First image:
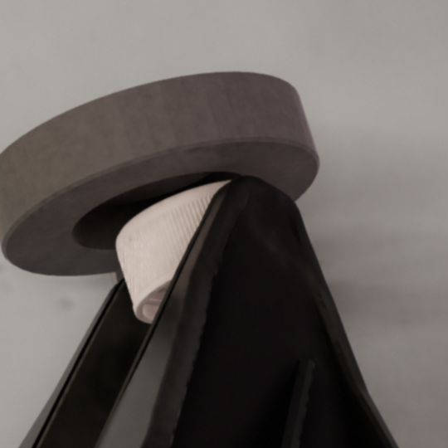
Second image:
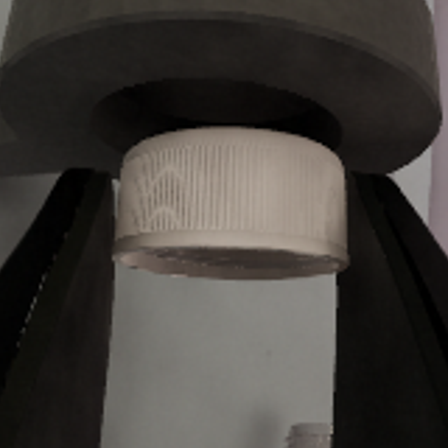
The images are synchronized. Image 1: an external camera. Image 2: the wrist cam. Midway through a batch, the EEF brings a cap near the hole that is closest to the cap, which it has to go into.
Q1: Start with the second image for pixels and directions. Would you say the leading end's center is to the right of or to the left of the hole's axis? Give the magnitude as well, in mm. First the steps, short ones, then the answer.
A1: Leading end at (233, 161), hole at (215, 134)
Gap along the axis ≈ 1.9 mm
Pushed straight in, it lands at (234, 148)
Its miss has a component of 19.1 px to the right
Scale that way ≈ 7.66 px/mm
Offset = 19.1 / 7.66 = 2.5 mm
Answer: Right, 2.5 mm

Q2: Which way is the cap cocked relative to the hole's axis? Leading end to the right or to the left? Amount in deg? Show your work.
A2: Leading end at (233, 161)
10 mm back along its center line: (230, 235)
If it were straight, that would be at (228, 235)
The difference has a component of 2.3 px to the right
At about 7.77 px/mm, that's 2.3 / 7.77 = 0.3 mm
Its tail end leans asin(0.3 / 10) = 2° that way, so its leading end points to the left
Answer: Left, 2 deg

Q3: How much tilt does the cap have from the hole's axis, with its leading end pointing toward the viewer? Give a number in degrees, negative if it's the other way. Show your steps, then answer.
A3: Leading end at (233, 161)
10 mm back along its center line: (230, 235)
If it were straight, that would be at (228, 235)
The difference has a component of 0.5 px away from the viewer
At about 1.7 px/mm, that's 0.5 / 1.7 = 0.3 mm
Its tail end leans asin(0.3 / 10) = 2° that way, so its leading end points toward the viewer
Answer: +2

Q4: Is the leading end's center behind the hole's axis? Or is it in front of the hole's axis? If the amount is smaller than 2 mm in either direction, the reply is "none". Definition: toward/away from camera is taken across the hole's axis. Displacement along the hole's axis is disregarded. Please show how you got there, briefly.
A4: The second image: leading end at (233, 161), hole at (215, 134)
The first image: leading end at (193, 214), hole at (162, 211)
Let g be the gap along the axis, d the offset away from the second image's camera, and s the offset to the right in the second image
s ≈ 2.5 mm
In the second image it looks 3.4 mm out along the axis: 0.93 g + 0.36 d - 0.01 s = 3.4
In the first image it looks 5.1 mm across the axis (right is positive): 0.81 d + 0.59 s = 5.1
Solving: g = 2.0 mm, d = 4.5 mm
Answer: Behind

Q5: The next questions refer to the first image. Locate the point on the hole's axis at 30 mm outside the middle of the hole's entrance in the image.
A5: (210, 373)

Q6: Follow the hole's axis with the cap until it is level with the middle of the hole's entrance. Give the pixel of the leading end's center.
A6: (190, 204)
